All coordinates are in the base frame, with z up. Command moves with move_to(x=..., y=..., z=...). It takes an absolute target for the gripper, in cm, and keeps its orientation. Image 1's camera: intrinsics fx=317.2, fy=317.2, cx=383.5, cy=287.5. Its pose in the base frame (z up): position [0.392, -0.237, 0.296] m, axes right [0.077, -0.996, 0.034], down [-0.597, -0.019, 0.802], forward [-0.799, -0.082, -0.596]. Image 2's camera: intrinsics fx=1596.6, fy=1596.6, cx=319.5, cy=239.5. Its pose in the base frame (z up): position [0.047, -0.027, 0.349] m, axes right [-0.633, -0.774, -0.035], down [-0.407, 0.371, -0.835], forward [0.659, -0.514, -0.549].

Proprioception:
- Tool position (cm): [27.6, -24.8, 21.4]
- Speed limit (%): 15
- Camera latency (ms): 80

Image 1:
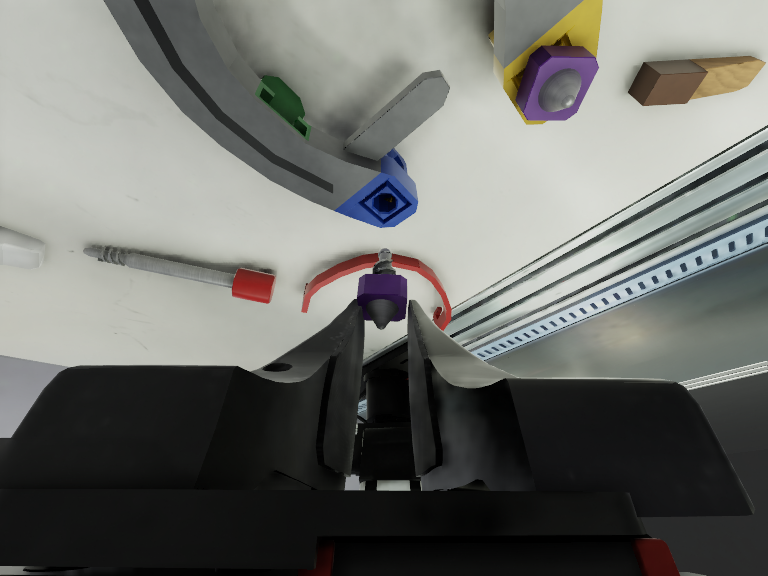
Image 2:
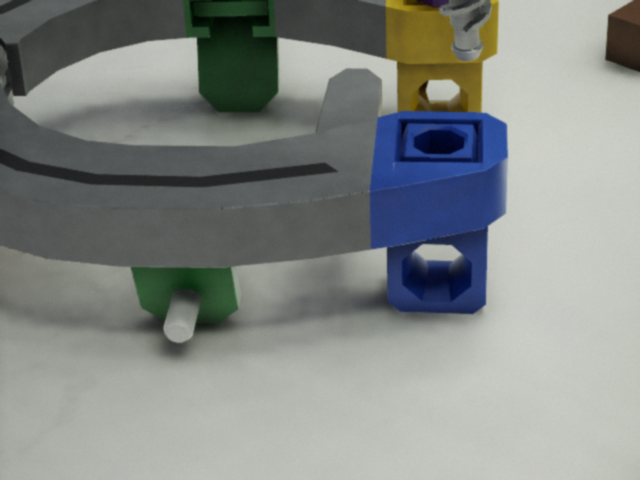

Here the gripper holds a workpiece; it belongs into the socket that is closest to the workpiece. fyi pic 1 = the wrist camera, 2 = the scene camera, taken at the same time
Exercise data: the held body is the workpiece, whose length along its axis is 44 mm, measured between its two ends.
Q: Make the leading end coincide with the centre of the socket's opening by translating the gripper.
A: move_to(x=28.5, y=-24.8, z=18.9)
